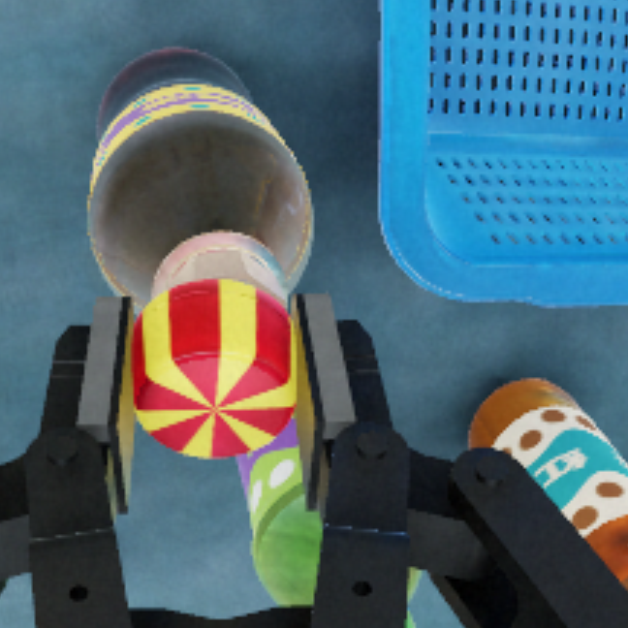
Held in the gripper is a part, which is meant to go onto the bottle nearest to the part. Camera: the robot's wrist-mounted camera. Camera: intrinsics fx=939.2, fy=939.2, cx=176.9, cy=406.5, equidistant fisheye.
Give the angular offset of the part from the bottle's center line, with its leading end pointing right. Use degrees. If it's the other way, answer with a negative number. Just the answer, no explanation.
7
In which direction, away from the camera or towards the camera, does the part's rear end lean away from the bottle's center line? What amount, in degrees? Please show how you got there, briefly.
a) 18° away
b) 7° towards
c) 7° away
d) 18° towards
If it were straight, the part would be seen about 25° from end-on
It's seen about 43° from end-on
Its rear end leans 43 - 25 = 18° away from the camera, so its leading end points towards the camera
=> a
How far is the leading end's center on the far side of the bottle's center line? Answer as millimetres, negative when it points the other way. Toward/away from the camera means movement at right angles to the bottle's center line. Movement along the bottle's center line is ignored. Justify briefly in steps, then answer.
Leading end at [213, 341], bottle at [228, 332]
Gap along the axis ≈ 9.3 mm
Pushed straight on, it lands at [209, 322]
Its miss has a component of 13.3 px towards the camera
Scale that way ≈ 4.49 px/mm
Offset = 13.3 / 4.49 = 3.0 mm
=> -3.0
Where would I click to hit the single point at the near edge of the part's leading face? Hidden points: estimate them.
[195, 279]
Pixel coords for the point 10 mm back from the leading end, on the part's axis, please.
[214, 378]
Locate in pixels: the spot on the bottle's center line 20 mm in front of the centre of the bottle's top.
[239, 376]
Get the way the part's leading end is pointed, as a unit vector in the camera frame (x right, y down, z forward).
[0.01, -0.73, 0.69]
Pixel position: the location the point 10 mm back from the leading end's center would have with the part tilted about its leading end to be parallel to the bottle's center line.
[218, 364]
